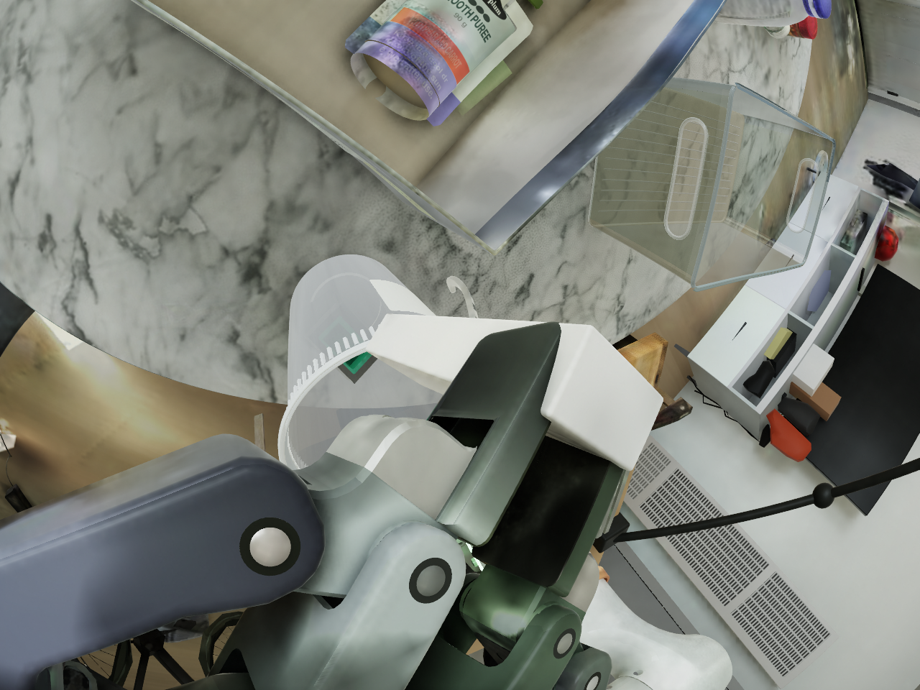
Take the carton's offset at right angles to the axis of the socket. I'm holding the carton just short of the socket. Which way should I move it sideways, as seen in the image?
Right.
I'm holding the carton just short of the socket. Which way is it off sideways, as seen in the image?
Left.
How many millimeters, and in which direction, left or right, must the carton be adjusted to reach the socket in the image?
5.3 mm, right
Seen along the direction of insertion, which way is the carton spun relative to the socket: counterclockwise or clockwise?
It's spun counterclockwise.
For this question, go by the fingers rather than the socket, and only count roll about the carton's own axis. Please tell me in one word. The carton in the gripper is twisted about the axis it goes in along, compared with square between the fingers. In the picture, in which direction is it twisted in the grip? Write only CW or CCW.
CCW
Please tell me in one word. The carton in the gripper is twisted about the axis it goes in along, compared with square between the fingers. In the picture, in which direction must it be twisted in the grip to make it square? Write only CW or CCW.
CW
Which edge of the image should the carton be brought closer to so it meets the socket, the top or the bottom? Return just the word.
bottom
